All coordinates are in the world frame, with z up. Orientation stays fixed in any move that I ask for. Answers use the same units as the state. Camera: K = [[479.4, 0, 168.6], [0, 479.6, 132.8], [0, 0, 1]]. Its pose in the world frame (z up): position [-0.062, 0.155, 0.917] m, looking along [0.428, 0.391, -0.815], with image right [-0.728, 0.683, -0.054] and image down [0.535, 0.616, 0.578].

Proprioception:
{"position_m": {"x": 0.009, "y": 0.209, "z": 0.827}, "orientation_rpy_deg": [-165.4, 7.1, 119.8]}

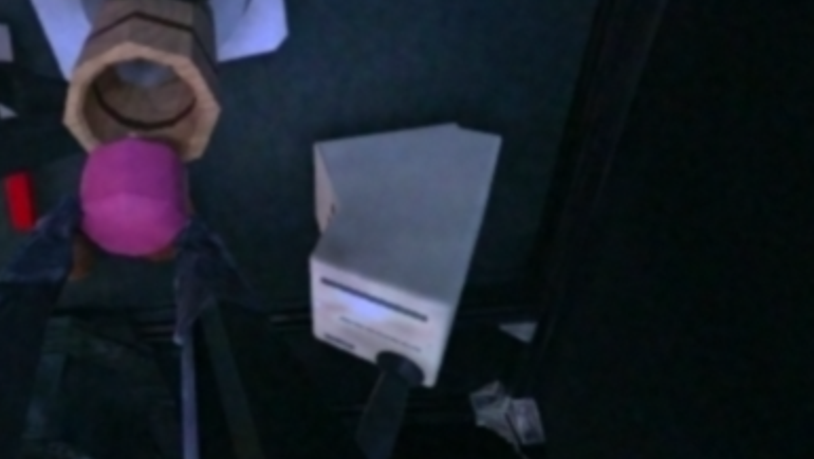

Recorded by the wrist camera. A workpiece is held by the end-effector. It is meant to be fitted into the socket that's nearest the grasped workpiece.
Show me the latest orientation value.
[-165.4, 7.1, 119.8]
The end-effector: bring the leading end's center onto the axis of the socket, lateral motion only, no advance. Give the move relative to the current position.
{"x": -0.007, "y": -0.006, "z": 0.000}
